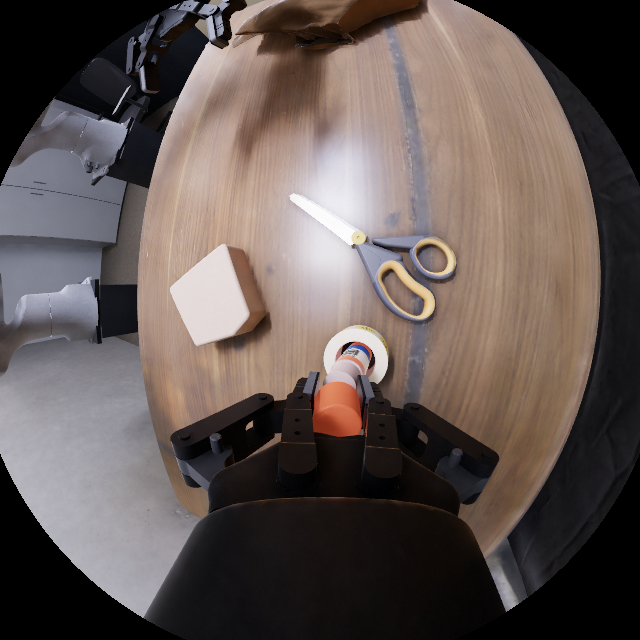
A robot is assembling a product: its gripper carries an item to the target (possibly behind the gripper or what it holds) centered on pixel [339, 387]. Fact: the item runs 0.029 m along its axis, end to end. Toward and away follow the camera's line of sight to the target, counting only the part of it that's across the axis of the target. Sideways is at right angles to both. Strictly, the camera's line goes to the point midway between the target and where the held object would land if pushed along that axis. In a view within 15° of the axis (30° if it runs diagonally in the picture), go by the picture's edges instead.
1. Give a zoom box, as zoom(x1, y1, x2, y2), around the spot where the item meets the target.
zoom(290, 340, 390, 440)
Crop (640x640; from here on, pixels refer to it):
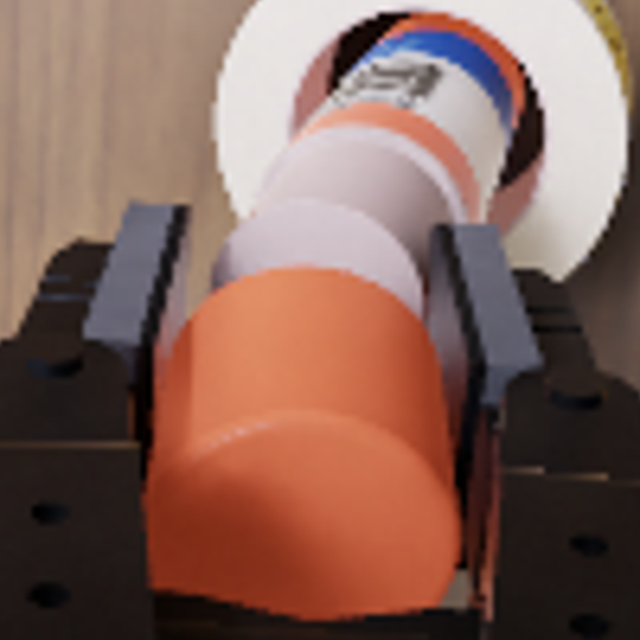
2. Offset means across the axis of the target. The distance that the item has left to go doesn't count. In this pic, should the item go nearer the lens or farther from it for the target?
Nearer
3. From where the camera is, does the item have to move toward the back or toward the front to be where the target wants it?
front
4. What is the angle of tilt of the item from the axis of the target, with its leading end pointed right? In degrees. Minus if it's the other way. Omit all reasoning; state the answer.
-13
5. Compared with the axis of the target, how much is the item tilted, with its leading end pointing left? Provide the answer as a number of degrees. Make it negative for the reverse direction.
13
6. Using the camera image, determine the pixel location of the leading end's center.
(303, 387)
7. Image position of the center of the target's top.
(314, 306)
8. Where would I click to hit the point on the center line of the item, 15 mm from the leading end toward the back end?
(301, 467)
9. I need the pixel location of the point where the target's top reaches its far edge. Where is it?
(265, 391)
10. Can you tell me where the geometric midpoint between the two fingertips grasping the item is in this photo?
(305, 319)
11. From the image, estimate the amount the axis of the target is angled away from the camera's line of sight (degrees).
25
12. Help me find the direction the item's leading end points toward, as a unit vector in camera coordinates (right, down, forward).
[0.08, -0.17, 0.98]
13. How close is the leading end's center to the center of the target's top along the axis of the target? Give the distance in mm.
14.3 mm
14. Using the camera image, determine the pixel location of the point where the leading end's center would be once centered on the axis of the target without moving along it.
(282, 359)
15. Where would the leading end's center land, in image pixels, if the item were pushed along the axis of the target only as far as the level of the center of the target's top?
(333, 332)
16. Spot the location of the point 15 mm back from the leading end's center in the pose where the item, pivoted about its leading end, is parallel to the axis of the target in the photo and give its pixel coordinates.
(265, 455)
